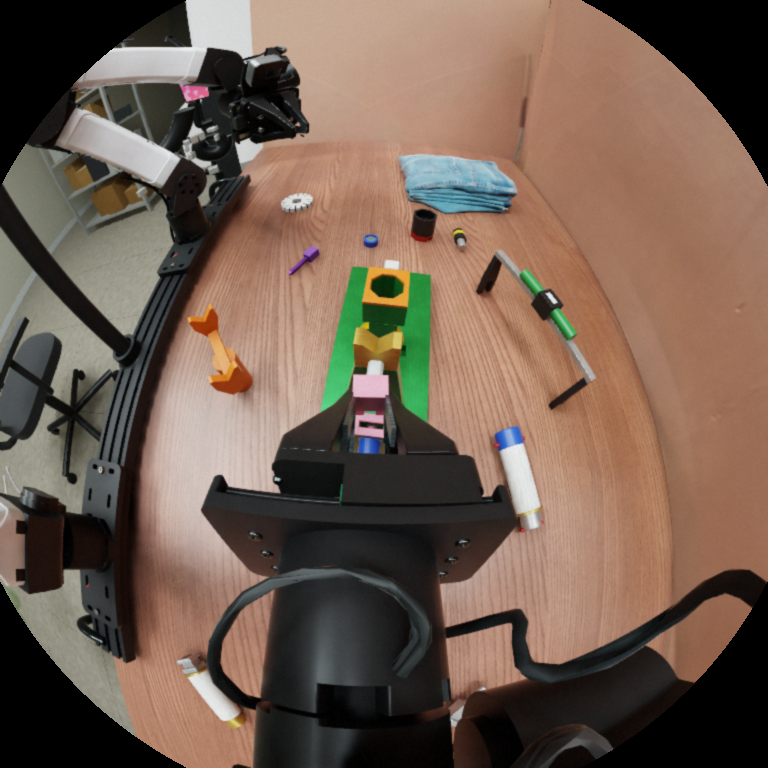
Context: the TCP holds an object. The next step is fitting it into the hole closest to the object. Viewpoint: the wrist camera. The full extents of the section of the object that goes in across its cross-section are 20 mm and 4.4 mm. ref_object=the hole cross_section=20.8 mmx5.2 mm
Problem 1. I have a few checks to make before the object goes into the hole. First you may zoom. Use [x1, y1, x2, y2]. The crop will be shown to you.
[320, 340, 420, 440]
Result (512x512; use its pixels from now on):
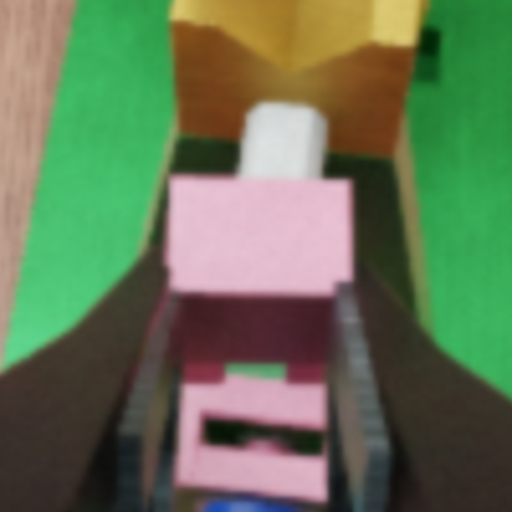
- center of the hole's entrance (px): (263, 435)
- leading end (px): (254, 375)
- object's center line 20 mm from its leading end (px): (256, 320)
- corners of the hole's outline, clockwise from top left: (203, 412), (327, 426), (324, 458), (199, 443)
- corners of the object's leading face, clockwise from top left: (183, 361), (325, 363), (326, 389), (182, 387)
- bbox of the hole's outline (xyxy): [199, 412, 327, 458]
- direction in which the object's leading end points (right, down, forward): [-0.06, 0.43, 0.90]
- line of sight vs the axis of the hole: 17.5°
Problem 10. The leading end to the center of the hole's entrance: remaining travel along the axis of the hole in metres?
Hard to tell from this far: about 0.0420 to 0.0680 m. A closer look would help.
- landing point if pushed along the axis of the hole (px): (252, 474)
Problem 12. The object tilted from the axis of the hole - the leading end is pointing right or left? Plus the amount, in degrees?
0.2° left
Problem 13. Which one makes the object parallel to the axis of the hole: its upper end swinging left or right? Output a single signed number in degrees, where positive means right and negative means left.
-0.2
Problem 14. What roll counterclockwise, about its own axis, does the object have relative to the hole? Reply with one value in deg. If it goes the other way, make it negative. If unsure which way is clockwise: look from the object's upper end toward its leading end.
6.4
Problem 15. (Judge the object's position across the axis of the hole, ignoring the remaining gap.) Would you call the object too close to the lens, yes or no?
Yes
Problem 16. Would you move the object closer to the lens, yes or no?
No
